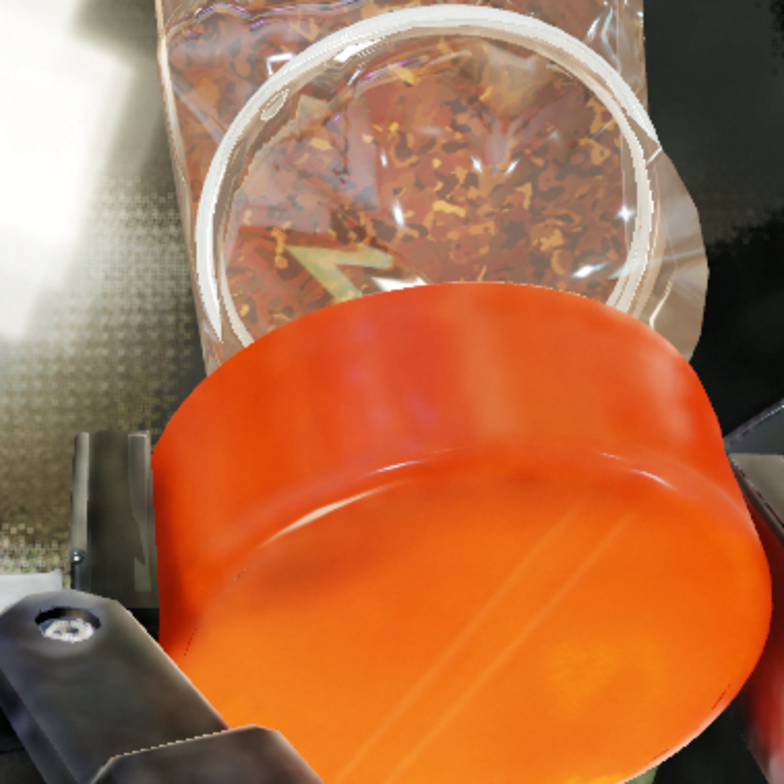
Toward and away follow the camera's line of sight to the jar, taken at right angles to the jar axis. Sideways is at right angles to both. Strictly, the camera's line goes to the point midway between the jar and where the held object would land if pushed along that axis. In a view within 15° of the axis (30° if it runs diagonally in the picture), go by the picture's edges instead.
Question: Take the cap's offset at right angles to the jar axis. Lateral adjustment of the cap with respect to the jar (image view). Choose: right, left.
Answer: Right
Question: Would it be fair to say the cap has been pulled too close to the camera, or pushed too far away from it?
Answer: pushed
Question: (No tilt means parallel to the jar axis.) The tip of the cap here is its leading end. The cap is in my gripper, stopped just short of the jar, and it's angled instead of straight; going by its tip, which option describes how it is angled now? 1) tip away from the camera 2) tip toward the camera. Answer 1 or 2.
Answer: 2
